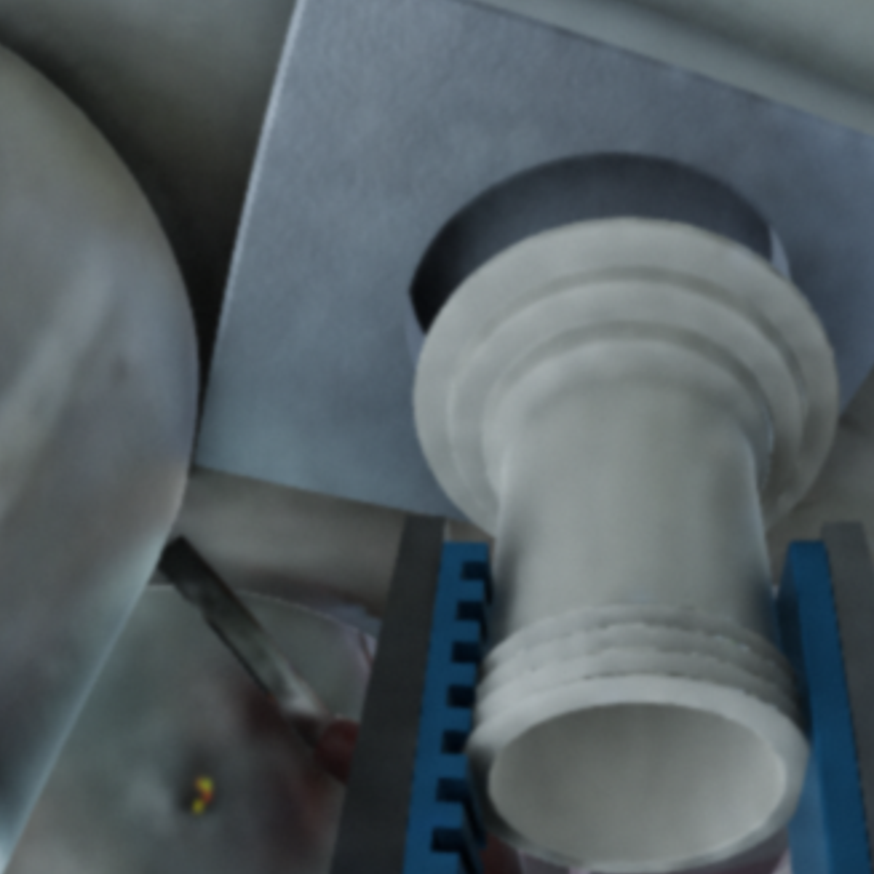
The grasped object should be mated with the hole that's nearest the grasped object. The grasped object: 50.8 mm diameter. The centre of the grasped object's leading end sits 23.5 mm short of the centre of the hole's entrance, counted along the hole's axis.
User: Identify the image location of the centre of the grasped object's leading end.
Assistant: (627,411)
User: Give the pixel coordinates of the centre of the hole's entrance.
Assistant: (601,324)
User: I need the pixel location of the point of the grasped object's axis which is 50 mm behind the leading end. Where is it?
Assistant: (635,755)
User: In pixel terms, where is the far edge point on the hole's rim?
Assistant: (628,458)
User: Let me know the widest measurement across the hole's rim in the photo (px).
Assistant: 388 px
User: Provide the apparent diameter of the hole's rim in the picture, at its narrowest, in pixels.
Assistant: 306 px
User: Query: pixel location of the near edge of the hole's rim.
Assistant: (569,156)
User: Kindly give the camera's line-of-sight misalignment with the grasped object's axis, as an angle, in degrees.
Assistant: 34.9°
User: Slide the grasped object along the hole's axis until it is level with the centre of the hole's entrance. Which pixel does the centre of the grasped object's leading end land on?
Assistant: (603,295)
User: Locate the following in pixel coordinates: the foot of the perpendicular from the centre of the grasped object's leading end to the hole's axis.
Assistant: (624,442)
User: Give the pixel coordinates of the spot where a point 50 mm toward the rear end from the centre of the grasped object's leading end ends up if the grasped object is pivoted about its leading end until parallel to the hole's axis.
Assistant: (706,789)
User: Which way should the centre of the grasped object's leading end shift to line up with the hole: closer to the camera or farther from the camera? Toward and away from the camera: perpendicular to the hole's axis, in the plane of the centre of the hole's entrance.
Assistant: Farther
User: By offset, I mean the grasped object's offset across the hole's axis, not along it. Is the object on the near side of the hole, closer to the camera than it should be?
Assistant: Yes
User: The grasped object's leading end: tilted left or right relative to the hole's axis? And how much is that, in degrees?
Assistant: Right, 6.0°
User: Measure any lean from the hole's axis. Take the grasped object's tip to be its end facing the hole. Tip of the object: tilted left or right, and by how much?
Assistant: Right by 6.0°
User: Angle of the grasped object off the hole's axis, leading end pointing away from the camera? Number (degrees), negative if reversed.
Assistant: 8.9
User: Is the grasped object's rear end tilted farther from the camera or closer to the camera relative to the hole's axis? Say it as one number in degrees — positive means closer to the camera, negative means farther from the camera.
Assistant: 8.9
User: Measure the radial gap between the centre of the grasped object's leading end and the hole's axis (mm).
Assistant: 5 mm
